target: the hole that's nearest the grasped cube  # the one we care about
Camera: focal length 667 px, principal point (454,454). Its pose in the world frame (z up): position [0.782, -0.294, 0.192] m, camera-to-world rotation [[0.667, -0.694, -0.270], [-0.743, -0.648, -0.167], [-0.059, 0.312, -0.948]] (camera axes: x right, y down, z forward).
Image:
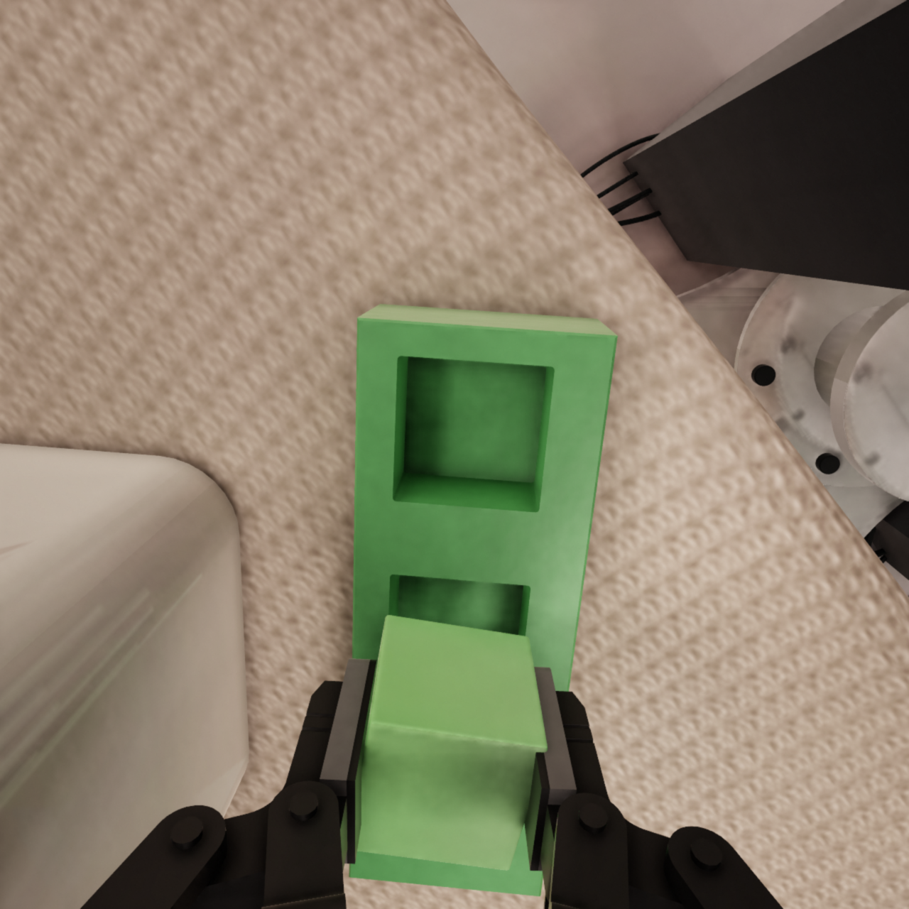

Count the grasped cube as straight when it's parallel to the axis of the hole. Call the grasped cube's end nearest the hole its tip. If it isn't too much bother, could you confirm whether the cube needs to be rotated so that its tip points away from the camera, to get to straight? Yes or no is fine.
Yes
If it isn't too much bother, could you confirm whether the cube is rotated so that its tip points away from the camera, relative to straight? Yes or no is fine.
No
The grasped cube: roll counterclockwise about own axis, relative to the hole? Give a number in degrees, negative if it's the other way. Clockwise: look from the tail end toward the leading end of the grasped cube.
-7
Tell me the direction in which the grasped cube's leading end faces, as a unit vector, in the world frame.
[0.01, 0.09, -1.00]
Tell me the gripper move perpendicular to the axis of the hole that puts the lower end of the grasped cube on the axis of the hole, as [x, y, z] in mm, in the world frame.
[3.1, 0.2, 0.0]
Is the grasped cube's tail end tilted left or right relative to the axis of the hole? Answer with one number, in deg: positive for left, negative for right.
-4
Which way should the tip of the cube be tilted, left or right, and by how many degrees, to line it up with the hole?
Right, 4 degrees
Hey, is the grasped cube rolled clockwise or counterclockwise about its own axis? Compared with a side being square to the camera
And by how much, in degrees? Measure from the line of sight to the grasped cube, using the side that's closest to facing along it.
Clockwise, 10°
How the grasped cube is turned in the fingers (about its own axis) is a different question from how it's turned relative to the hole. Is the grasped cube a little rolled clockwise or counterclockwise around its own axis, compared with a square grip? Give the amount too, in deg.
Clockwise, 7°
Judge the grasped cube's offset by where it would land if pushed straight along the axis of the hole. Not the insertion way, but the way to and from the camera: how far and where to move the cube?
3 mm closer to the camera
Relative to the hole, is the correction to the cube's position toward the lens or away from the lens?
Toward the lens
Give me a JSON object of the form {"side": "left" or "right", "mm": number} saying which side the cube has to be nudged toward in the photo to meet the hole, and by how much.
{"side": "right", "mm": 2}
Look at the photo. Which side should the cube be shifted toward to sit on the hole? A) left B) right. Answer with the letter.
B
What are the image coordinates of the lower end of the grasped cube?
(445,681)
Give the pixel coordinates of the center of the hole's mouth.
(455,640)
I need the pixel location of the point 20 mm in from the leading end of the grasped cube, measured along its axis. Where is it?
(444,742)
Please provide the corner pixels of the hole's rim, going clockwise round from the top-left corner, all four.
(390,574), (530,585), (518,703), (386,691)
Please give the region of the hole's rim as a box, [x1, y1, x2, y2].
[386, 574, 530, 703]
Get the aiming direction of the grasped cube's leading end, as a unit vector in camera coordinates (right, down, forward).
[0.00, -0.37, 0.93]
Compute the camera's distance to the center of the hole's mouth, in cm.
19.1 cm
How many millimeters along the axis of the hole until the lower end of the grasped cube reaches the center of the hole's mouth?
15 mm
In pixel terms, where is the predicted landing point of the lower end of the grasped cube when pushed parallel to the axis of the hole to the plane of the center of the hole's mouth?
(449,648)
